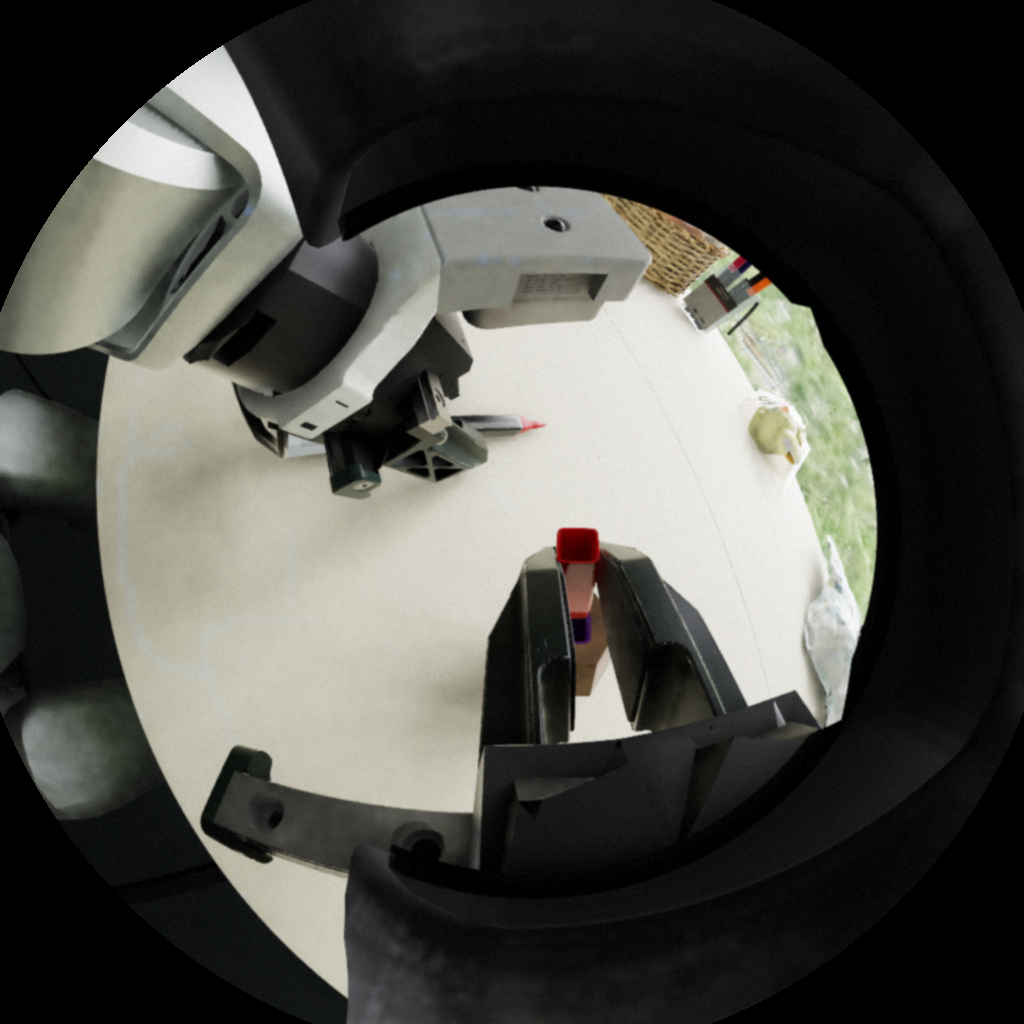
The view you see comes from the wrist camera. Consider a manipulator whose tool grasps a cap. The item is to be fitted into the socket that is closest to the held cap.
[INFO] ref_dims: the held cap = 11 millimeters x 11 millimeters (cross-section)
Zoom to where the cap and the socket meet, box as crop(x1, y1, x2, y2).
crop(480, 510, 650, 680)
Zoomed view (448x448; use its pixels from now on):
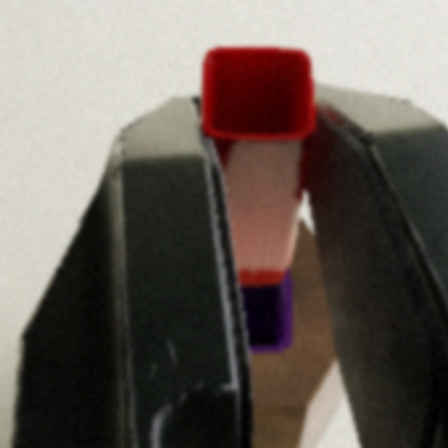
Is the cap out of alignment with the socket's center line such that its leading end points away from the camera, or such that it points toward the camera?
away
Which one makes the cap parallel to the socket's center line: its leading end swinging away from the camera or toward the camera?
toward
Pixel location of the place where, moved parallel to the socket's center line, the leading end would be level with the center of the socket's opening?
(241, 318)
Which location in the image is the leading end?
(244, 251)
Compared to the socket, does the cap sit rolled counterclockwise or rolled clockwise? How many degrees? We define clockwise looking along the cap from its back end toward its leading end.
1° clockwise
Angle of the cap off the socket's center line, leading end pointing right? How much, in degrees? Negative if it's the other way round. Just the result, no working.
-1
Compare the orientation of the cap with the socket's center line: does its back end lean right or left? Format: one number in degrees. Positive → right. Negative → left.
1
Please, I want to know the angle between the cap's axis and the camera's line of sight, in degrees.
26
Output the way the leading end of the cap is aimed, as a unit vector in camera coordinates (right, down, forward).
[0.10, 0.64, 0.76]
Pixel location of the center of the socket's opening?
(240, 306)
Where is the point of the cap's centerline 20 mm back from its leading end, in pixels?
(251, 171)
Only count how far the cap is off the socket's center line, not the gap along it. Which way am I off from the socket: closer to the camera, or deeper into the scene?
Closer to the camera.
